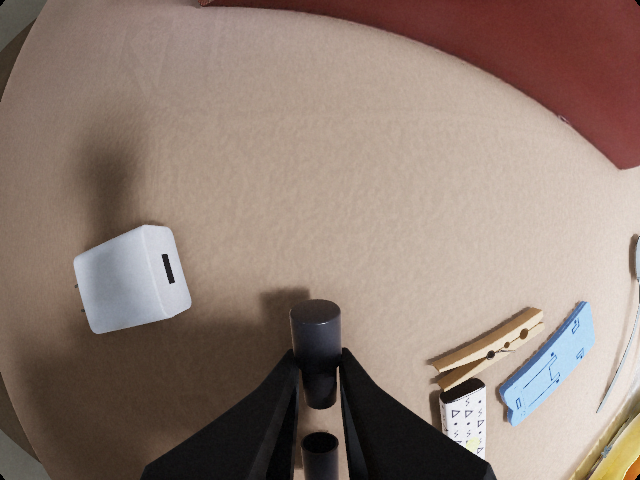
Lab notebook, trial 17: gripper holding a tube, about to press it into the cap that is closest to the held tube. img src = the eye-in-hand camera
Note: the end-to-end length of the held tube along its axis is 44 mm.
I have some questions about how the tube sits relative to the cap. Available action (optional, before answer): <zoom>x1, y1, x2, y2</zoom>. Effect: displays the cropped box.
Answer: <zoom>200, 240, 440, 480</zoom>
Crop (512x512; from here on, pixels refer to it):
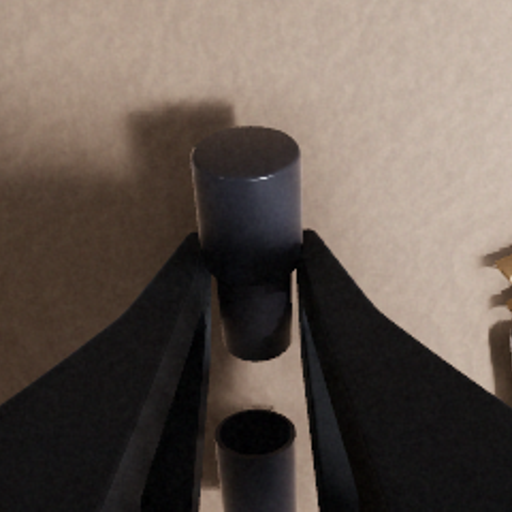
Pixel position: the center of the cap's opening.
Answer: [255, 432]
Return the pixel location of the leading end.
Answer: [257, 337]
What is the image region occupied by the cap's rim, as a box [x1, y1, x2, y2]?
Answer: [219, 411, 290, 455]
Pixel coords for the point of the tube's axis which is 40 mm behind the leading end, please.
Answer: [246, 168]
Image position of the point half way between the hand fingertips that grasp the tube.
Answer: [253, 255]
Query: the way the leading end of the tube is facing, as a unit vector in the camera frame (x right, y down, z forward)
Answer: [0.04, 0.97, 0.24]
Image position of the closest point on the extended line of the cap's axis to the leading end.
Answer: [249, 334]
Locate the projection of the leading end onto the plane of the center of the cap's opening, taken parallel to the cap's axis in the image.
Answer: [262, 435]
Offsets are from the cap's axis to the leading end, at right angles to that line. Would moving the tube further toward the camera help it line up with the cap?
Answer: No
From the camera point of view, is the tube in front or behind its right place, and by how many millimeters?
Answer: In front, 1 mm
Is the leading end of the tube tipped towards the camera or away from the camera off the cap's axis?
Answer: away
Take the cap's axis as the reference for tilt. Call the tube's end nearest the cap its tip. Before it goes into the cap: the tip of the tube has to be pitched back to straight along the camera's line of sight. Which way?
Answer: Toward the lens
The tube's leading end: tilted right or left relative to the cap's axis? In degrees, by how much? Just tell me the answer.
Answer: right, 1 degree
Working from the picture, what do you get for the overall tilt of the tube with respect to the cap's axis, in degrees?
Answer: 15 degrees
